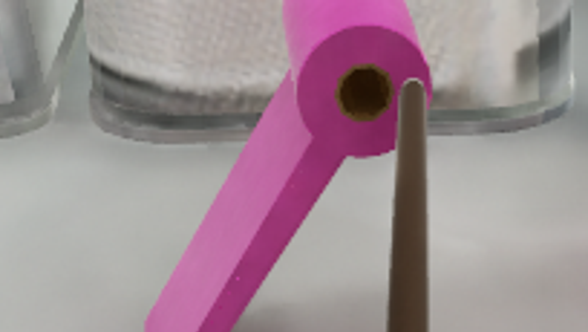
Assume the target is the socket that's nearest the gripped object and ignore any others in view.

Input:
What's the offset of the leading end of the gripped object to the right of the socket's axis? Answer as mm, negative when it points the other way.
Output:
+7
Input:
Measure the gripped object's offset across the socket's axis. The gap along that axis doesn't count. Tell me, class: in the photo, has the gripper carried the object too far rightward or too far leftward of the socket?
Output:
It has carried it too far rightward.
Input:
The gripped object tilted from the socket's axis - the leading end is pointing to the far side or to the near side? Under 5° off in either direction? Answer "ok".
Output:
Near side
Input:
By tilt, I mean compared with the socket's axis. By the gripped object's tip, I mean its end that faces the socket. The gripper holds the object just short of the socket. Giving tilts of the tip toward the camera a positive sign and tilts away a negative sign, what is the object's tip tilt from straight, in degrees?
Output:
+7°
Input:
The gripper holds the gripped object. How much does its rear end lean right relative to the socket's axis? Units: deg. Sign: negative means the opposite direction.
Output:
-10
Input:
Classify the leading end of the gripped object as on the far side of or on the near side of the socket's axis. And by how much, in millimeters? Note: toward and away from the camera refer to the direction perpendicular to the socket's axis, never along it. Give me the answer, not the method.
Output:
2 mm to the near side
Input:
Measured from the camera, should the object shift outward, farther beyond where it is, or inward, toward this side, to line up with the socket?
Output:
Outward
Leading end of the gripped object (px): [413, 87]
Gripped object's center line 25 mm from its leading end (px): [411, 182]
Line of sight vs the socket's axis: 21°
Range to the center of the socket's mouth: 26.4 cm
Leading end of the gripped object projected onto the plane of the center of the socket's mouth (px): [405, 63]
